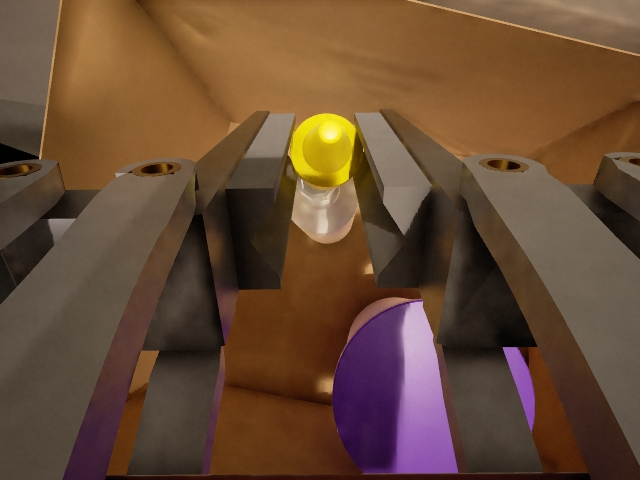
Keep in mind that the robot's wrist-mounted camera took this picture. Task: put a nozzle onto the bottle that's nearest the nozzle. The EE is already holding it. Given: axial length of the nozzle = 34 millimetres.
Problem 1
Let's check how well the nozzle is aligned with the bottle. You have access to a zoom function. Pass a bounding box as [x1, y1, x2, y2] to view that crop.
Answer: [240, 90, 410, 260]
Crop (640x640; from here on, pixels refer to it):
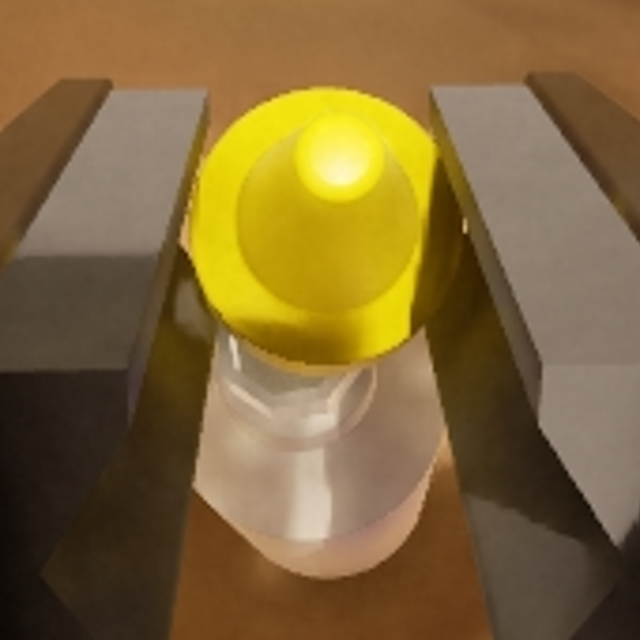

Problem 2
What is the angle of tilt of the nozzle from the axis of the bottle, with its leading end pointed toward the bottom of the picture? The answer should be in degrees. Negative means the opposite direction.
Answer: -7

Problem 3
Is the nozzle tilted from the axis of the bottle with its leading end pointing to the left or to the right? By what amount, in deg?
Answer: 4 degrees left
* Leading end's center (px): (321,251)
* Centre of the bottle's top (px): (287,335)
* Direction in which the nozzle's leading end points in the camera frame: [-0.02, -0.05, 1.00]
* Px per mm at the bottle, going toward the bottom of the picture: 9.7

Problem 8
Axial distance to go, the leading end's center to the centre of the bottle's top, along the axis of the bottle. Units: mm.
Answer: Can't tell exactly from nearly end-on: roughly 19 to 35 mm. A look from the side would settle it.
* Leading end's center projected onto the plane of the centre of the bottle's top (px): (334,337)
